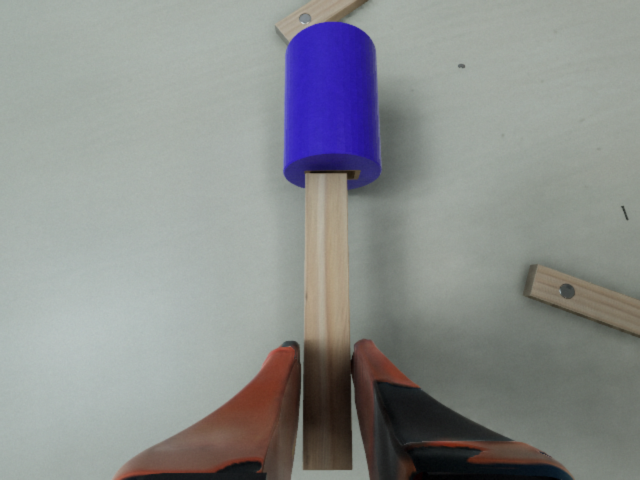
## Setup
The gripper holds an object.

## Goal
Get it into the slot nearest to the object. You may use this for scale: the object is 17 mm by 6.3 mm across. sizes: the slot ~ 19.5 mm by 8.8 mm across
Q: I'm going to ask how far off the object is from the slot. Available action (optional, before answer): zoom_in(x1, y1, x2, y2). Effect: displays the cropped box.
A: zoom_in(220, 70, 450, 300)
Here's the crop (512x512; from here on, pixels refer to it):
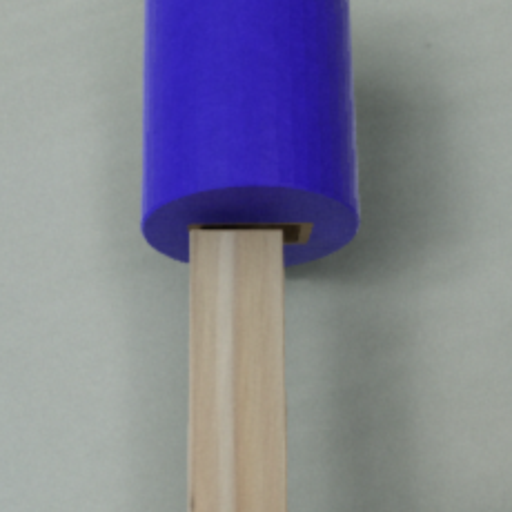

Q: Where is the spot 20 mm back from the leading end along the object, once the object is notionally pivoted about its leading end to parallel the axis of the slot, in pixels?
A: (237, 339)

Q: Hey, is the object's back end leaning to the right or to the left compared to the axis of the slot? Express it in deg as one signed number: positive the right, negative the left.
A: 0

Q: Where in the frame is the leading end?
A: (236, 235)

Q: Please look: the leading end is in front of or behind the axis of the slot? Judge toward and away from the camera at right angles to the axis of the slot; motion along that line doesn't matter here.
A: In front

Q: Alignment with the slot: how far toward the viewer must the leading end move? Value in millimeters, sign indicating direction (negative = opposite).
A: -6.4

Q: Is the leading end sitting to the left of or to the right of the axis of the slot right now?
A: Left

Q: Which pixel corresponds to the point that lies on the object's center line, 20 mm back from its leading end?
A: (236, 339)

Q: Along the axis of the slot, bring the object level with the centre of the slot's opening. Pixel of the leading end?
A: (236, 221)

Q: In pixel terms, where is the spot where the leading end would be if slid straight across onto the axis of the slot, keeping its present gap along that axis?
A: (249, 247)

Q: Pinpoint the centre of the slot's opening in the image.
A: (249, 234)

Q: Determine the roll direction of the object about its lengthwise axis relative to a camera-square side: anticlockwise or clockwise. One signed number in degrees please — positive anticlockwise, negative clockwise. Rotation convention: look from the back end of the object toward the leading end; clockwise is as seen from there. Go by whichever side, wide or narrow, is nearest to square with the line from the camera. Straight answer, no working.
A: -1

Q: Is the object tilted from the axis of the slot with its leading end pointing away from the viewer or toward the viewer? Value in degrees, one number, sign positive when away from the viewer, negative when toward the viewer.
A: 1

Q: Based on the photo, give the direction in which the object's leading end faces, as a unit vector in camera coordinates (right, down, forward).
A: [0.00, -0.98, 0.19]
